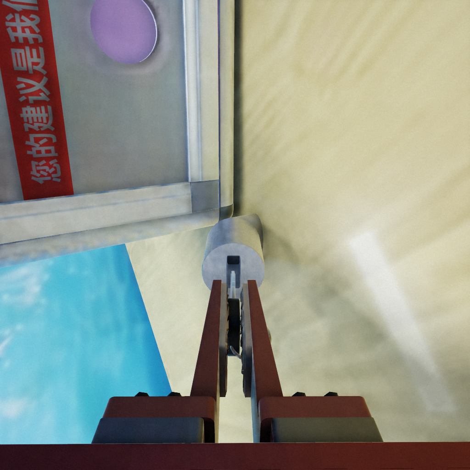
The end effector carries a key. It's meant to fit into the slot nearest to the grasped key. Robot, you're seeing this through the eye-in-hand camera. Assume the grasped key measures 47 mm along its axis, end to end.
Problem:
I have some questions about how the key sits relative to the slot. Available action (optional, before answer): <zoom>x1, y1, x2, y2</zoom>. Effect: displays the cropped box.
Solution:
<zoom>160, 240, 300, 380</zoom>
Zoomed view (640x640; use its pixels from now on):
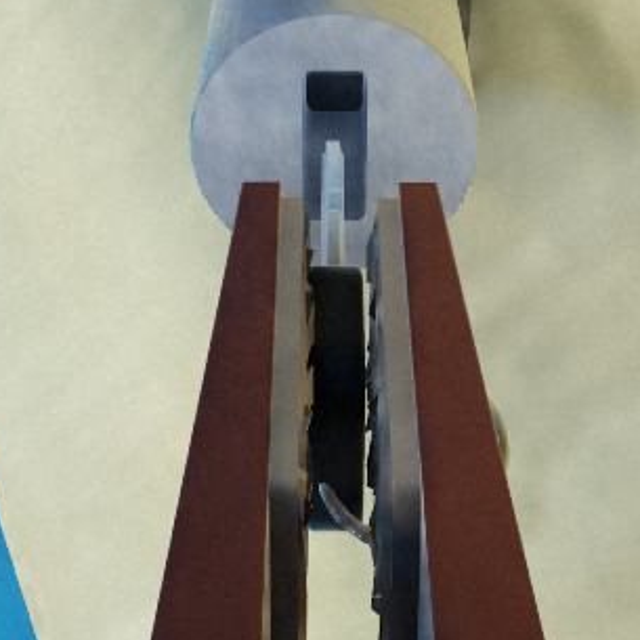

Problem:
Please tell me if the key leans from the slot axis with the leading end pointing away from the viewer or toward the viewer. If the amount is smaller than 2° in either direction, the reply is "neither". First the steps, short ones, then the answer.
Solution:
Leading end at (332, 143)
30 mm back along its center line: (334, 354)
If it were straight, that would be at (332, 295)
The difference has a component of 62.7 px away from the viewer
At about 9.66 px/mm, that's 62.7 / 9.66 = 6.5 mm
Its tail end leans asin(6.5 / 30) = 13° that way, so its leading end points toward the viewer
Answer: Toward

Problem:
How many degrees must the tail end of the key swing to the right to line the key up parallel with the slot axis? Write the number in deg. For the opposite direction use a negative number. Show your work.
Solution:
Leading end at (332, 143)
30 mm back along its center line: (334, 354)
If it were straight, that would be at (332, 295)
The difference has a component of 1.9 px to the right
At about 11.22 px/mm, that's 1.9 / 11.22 = 0.2 mm
Its tail end leans asin(0.2 / 30) = 0° that way
Answer: 0

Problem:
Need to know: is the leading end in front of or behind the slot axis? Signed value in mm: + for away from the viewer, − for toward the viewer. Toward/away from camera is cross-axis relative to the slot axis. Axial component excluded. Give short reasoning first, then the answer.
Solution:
Leading end at (332, 143), slot at (334, 146)
Gap along the axis ≈ 0.3 mm
Pushed straight in, it lands at (332, 141)
Its miss has a component of 5.3 px toward the viewer
Scale that way ≈ 8.57 px/mm
Offset = 5.3 / 8.57 = 0.6 mm
Answer: -0.6

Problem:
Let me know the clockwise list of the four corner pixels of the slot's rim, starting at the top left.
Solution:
(302, 70), (368, 71), (366, 220), (302, 220)

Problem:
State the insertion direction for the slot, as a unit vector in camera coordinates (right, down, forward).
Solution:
[0.00, -0.36, 0.93]
